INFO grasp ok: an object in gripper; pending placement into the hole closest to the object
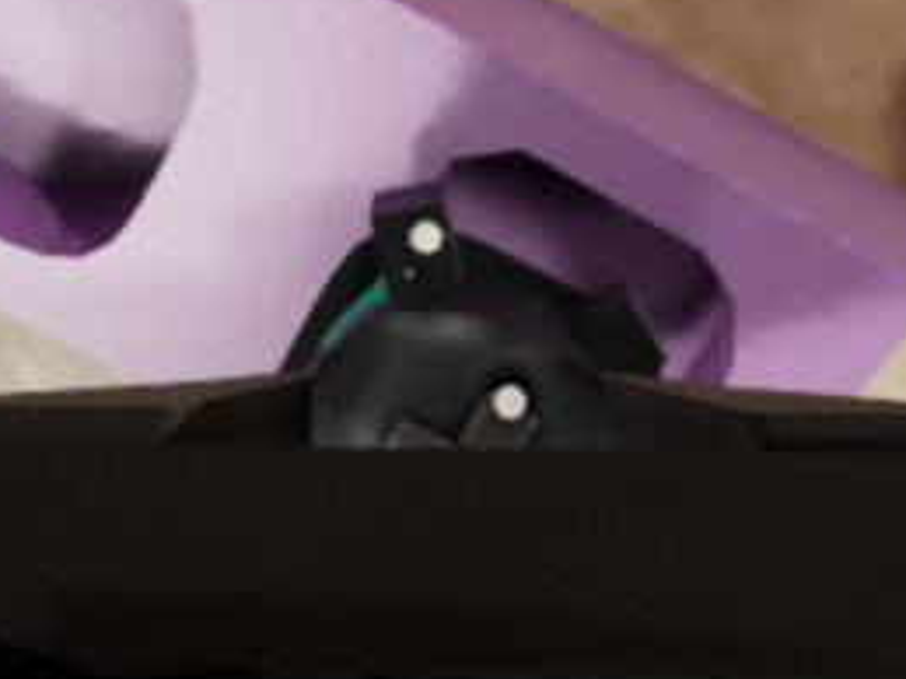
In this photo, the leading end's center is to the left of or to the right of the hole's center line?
Left
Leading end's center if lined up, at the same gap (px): (533, 396)
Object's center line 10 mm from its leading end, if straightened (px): (452, 453)
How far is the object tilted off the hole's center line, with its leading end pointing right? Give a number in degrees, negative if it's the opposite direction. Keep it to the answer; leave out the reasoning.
-5
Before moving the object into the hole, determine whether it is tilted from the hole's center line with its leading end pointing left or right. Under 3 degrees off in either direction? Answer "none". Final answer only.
Left
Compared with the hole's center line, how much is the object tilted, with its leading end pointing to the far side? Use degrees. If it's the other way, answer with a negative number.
+13
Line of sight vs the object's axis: 22 degrees
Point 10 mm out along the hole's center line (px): (532, 403)
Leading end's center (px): (465, 394)
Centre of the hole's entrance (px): (540, 349)
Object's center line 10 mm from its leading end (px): (465, 435)
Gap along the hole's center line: 8.7 mm
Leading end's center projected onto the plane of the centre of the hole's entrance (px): (475, 347)
